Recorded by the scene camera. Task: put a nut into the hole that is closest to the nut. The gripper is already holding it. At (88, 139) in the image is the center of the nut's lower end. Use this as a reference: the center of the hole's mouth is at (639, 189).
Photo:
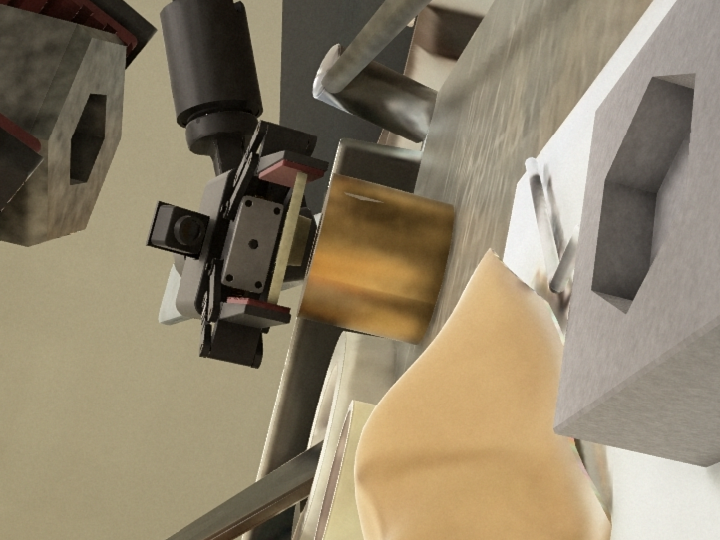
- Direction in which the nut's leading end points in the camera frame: [0.97, 0.24, 0.09]
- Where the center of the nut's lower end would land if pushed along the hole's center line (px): (604, 271)
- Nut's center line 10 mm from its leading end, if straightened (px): (14, 120)
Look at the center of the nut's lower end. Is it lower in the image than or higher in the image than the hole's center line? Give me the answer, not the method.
Lower
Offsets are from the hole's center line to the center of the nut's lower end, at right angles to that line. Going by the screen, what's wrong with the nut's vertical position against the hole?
It's low
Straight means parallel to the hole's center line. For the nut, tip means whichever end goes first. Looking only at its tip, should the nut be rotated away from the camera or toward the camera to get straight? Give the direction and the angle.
Away from the camera, 6°
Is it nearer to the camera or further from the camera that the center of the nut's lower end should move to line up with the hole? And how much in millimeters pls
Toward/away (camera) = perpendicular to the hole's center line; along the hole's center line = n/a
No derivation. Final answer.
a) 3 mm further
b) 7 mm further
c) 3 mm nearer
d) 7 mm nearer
d
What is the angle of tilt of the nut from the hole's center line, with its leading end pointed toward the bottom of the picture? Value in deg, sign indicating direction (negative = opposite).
-1
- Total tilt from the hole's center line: 6°
